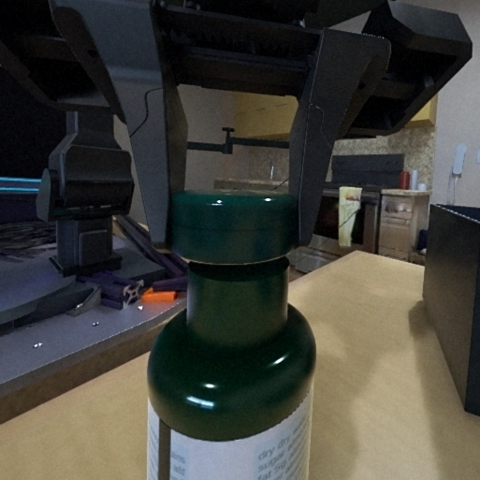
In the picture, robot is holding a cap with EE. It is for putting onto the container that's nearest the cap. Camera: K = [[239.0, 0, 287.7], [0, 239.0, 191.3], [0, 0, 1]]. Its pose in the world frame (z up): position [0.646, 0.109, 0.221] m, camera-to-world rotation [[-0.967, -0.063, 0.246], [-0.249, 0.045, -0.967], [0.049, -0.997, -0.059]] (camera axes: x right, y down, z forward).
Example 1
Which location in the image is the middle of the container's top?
(241, 260)
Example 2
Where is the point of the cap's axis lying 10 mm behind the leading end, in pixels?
(237, 215)
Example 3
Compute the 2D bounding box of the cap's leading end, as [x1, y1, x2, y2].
[172, 232, 294, 265]
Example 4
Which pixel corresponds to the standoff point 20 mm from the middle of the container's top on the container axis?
(243, 197)
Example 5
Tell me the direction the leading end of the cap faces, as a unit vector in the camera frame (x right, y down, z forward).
[-0.04, 1.00, 0.05]
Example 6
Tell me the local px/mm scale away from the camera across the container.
1.1
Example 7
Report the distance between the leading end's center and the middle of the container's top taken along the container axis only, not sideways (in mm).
3.3
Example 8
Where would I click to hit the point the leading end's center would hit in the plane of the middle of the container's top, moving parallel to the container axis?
(236, 254)
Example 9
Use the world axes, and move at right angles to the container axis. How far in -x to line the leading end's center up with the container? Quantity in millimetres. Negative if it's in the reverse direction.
4.2
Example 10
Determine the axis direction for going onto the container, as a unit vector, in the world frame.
[0.00, 0.00, -1.00]
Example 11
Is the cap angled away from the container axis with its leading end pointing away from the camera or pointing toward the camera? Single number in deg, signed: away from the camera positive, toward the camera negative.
-1
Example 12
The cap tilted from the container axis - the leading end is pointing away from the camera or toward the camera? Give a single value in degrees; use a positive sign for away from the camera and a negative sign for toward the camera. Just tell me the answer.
-1
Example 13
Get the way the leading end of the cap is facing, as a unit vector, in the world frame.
[-0.01, 0.01, -1.00]
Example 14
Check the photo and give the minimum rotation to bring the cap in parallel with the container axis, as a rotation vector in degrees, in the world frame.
[0, -1, 0]
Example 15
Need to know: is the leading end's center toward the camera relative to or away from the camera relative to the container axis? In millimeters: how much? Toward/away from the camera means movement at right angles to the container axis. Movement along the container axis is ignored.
6.2 mm away
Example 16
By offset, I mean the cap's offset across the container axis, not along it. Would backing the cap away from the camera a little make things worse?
Yes
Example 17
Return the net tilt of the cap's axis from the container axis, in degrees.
1
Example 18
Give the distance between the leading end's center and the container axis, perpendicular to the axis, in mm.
6.4
